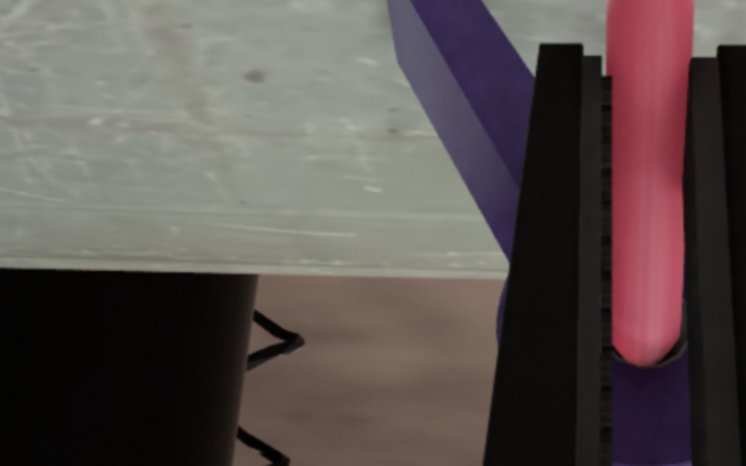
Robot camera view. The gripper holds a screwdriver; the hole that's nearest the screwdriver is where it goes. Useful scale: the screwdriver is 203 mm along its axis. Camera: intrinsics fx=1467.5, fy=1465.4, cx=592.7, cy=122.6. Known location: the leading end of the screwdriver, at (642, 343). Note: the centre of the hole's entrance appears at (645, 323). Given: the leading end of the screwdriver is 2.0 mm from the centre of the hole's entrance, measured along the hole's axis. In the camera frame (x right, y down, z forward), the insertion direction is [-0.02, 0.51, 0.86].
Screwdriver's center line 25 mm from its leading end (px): (649, 233)
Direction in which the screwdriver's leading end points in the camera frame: [-0.01, 0.65, 0.76]
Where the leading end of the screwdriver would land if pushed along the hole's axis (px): (642, 349)

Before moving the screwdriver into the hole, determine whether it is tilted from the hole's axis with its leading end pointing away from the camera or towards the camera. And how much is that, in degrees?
10° towards

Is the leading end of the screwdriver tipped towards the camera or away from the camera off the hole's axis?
Towards

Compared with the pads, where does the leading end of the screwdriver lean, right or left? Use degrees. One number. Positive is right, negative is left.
-1

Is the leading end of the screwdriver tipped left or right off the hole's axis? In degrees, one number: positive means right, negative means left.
2

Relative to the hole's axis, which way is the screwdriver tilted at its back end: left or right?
Left

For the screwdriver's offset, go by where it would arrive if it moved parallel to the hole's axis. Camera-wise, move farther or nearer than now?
Farther

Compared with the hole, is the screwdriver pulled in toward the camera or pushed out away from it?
Pulled in
